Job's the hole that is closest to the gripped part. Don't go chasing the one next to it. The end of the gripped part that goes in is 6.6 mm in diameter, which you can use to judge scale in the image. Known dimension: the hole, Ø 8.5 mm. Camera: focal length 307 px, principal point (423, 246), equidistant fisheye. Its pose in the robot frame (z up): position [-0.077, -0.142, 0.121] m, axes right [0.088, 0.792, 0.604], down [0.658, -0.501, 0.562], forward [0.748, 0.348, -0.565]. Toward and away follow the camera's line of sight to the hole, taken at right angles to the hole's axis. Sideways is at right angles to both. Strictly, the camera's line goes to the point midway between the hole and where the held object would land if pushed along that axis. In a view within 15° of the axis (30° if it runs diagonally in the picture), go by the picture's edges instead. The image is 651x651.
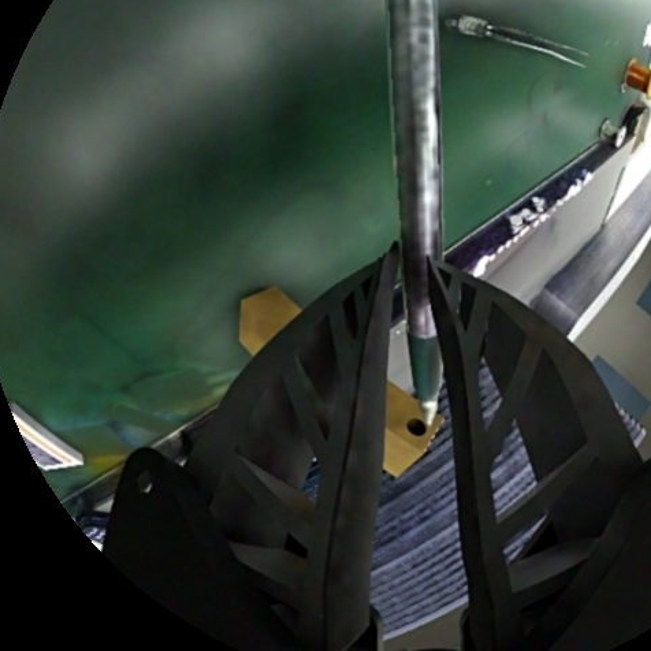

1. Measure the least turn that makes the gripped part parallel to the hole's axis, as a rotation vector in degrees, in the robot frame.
[10, 14, -19]
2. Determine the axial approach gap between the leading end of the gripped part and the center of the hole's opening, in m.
0.0031 m
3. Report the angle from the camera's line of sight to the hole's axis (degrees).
37°
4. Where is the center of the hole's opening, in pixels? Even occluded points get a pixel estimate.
(416, 427)
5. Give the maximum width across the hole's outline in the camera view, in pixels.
21 px
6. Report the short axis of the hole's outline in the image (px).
16 px
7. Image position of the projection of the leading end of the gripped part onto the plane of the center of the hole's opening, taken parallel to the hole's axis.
(426, 429)
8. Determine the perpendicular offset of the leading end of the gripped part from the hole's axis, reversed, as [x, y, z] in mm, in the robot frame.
[-1.8, -2.4, -2.9]
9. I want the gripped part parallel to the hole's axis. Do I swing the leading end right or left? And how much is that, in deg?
Left, 21°
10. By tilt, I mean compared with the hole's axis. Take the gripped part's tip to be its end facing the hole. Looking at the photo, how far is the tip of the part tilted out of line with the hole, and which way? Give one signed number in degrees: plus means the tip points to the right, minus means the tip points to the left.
21°
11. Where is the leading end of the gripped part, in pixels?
(429, 426)
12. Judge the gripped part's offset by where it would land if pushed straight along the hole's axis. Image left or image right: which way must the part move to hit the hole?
Image left
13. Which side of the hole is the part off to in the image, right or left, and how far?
Right, 3.6 mm
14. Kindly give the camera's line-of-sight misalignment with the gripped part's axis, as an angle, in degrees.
31°
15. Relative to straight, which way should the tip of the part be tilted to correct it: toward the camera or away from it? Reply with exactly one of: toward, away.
toward
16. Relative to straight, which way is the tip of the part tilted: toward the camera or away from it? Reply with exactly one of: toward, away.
away
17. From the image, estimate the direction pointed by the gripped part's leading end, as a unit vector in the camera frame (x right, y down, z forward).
[0.04, 0.90, 0.43]
